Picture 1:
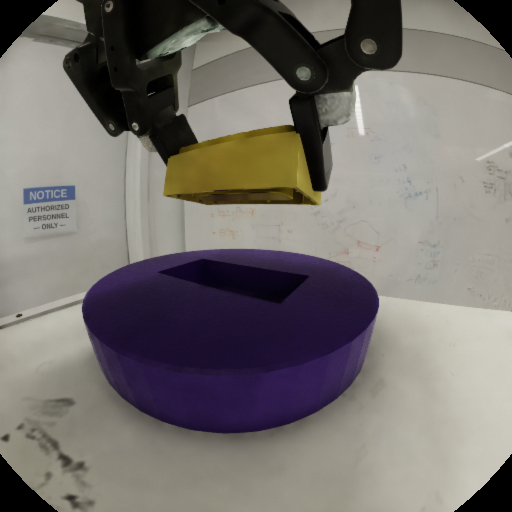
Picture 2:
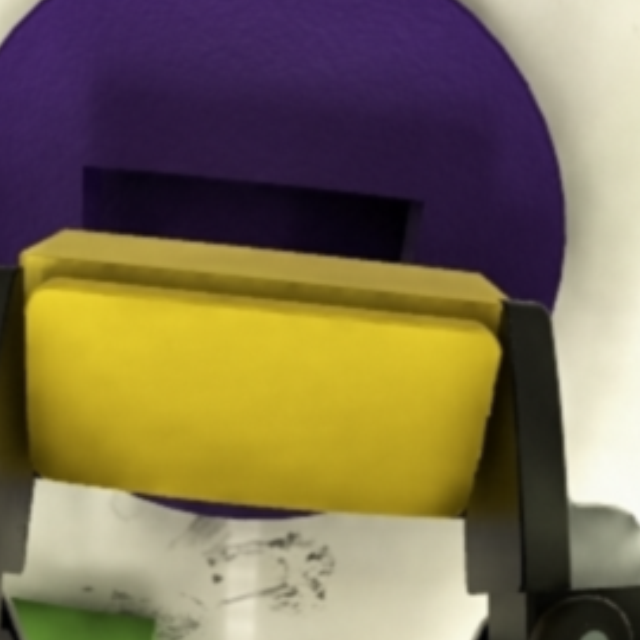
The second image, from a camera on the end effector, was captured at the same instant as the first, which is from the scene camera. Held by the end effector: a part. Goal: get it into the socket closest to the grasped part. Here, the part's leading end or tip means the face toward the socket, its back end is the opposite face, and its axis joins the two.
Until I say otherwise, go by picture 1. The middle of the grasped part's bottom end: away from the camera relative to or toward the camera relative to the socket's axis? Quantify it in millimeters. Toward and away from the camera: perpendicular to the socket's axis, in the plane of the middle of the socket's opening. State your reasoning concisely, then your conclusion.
Picture 1: leading end at [237, 198], socket at [229, 274]
Picture 2: leading end at [261, 351], socket at [244, 266]
Let g be the gap along the axis, d the offset away from picture 1's camera, and s the offset to the right in picture 1
s ≈ 4.1 mm
In picture 1 it looks 32.3 mm out along the axis: 0.95 g + 0.3 d - 0.01 s = 32.3
In picture 2 it looks 12.2 mm out along the axis: 0.36 g - 0.69 d - 0.62 s = 12.2
Solving: g = 35.0 mm, d = -3.1 mm
So: 3.1 mm toward
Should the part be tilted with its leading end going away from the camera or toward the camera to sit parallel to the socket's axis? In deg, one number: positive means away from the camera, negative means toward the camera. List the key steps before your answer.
If it were straight, the part would be seen about 92° from end-on
It's seen about 100° from end-on
Its back end leans 100 - 92 = 8° away from the camera, so its leading end points toward the camera
So: 8
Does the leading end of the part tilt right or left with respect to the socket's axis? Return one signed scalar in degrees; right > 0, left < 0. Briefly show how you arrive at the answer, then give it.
Leading end at [237, 198]
20 mm back along its center line: [242, 154]
If it were straight, that would be at [238, 152]
The difference has a component of 4.1 px right
At about 2.3 px/mm, that's 4.1 / 2.3 = 1.8 mm
Its back end leans asin(1.8 / 20) = 5° that way, so its leading end points left
So: -5
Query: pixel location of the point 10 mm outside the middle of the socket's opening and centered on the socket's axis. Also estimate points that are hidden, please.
[228, 253]
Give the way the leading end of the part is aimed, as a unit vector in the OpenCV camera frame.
[-0.08, 0.99, 0.08]
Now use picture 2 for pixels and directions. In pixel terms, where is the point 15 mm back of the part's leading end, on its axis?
[257, 387]
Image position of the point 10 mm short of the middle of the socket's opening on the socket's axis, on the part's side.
[240, 285]
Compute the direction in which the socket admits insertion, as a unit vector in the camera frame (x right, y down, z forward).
[-0.05, -0.40, 0.91]
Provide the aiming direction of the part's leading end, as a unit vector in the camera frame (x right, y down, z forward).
[-0.07, -0.26, 0.96]
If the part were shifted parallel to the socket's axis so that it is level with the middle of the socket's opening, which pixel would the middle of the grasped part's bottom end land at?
[270, 269]
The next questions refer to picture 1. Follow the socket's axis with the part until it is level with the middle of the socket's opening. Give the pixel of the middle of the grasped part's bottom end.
[238, 276]
